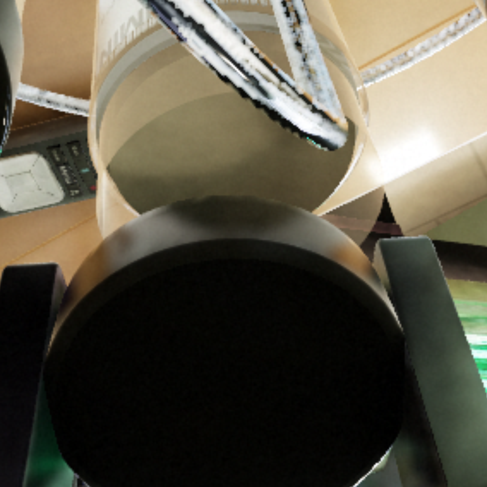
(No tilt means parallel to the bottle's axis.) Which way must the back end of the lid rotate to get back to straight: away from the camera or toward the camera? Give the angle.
Away from the camera, 18.5°
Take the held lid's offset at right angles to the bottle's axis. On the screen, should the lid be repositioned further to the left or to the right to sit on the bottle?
It should be repositioned further to the right.
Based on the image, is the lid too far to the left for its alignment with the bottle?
Yes
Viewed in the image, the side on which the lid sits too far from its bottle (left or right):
Left
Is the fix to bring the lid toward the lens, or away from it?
Toward the lens, 12 mm.
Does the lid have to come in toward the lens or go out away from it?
in
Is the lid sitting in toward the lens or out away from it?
out
